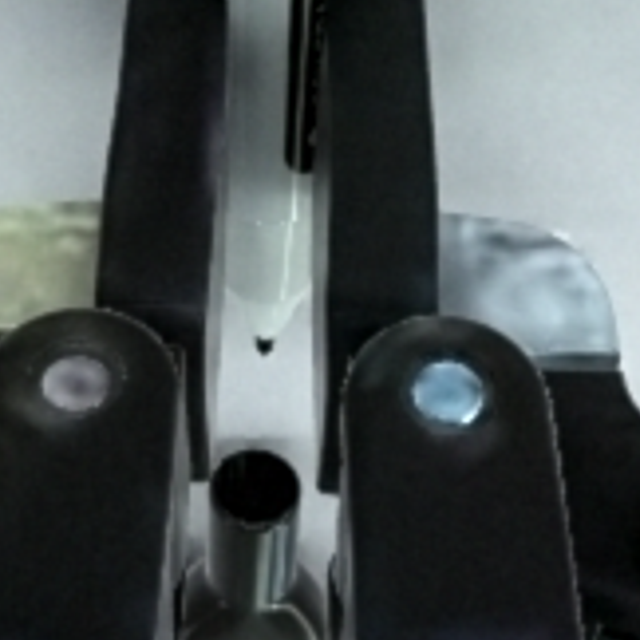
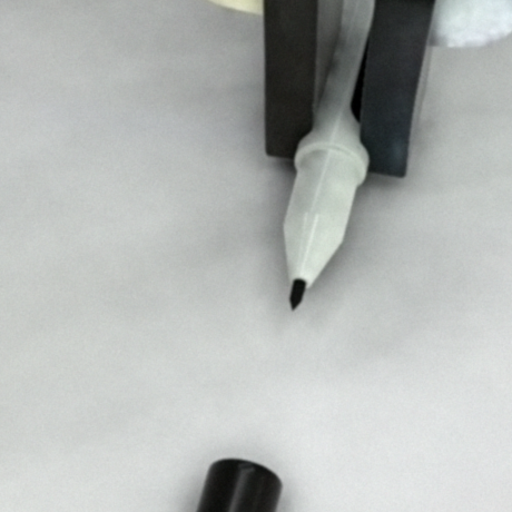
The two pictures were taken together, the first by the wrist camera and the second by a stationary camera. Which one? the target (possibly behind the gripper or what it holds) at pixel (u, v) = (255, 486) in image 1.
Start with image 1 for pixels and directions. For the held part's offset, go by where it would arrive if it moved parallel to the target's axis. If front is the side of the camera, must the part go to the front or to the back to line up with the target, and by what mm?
To the back, 2 mm.

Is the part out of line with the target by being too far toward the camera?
Yes

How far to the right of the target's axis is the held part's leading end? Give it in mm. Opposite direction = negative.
0

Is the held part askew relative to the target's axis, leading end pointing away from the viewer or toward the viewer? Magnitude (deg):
0.7 degrees away
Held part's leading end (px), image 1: [264, 358]
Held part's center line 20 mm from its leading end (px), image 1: [268, 221]
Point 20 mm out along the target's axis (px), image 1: [260, 374]
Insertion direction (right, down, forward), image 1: [-0.01, 0.65, 0.76]
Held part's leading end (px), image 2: [292, 312]
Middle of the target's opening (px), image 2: [246, 476]
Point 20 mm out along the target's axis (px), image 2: [281, 350]
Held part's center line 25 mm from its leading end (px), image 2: [328, 172]
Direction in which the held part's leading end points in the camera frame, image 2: [-0.21, 0.87, -0.45]
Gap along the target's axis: 25 mm
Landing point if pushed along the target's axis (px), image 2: [248, 470]
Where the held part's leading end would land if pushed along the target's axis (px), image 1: [257, 501]

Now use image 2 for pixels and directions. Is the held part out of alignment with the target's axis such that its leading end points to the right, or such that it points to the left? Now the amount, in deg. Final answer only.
0.8 degrees right
